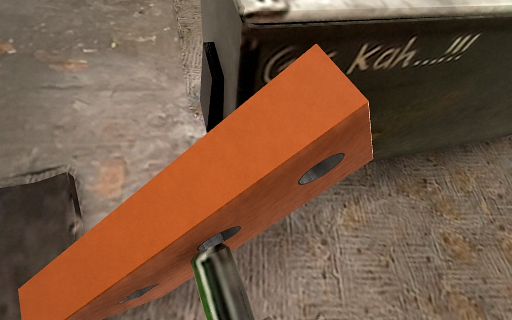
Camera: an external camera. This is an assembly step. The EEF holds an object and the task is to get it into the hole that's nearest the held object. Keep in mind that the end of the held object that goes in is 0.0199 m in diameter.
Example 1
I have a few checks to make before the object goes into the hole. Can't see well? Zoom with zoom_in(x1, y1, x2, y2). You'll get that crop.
zoom_in(140, 190, 270, 320)
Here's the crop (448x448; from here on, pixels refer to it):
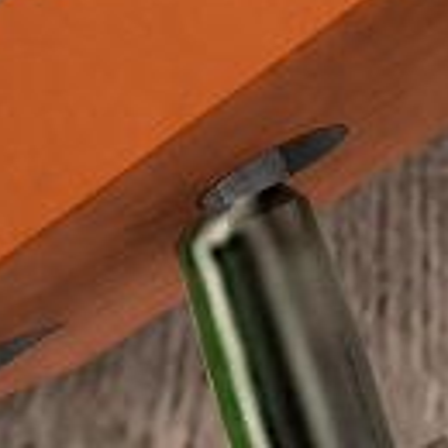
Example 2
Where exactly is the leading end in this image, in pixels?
[235, 200]
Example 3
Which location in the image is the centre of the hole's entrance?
[274, 167]
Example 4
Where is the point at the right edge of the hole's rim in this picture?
[343, 132]
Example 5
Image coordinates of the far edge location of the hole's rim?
[279, 181]
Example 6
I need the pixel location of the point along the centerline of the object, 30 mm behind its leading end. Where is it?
[308, 420]
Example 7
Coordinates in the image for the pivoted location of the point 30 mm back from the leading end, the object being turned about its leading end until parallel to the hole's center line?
[328, 416]
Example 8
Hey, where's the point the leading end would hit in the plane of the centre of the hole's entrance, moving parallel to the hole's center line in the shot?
[225, 178]
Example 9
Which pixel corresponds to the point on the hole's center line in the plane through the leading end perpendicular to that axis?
[284, 188]
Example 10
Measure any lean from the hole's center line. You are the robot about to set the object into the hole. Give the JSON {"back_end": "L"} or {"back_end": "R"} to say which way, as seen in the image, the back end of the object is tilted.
{"back_end": "L"}
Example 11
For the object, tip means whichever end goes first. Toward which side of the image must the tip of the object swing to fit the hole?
Left
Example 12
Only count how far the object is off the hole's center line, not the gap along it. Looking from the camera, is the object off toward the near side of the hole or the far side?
Near side
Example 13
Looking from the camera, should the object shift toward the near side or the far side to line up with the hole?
Far side
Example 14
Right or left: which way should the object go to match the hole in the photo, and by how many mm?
Right, 7 mm
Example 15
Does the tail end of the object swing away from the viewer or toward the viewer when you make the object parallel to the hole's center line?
toward
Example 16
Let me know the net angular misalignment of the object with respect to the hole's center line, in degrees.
12°
